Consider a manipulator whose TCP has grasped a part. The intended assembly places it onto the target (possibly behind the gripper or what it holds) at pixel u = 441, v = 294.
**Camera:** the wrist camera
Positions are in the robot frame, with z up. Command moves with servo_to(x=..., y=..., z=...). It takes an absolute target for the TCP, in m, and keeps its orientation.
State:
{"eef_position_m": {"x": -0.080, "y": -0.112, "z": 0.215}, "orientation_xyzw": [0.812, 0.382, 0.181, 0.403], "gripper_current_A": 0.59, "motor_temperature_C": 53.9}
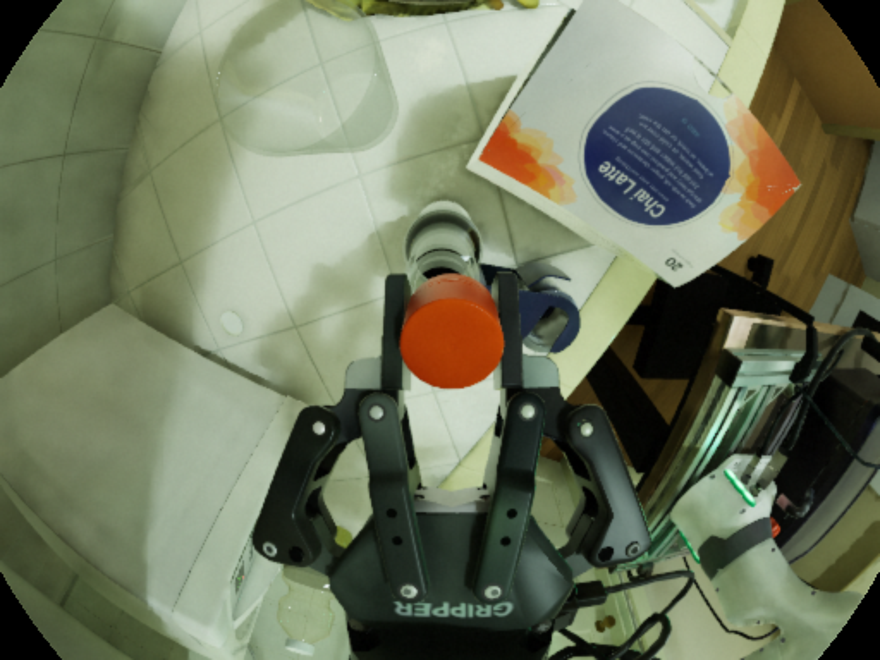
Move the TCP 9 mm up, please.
servo_to(x=-0.080, y=-0.112, z=0.224)
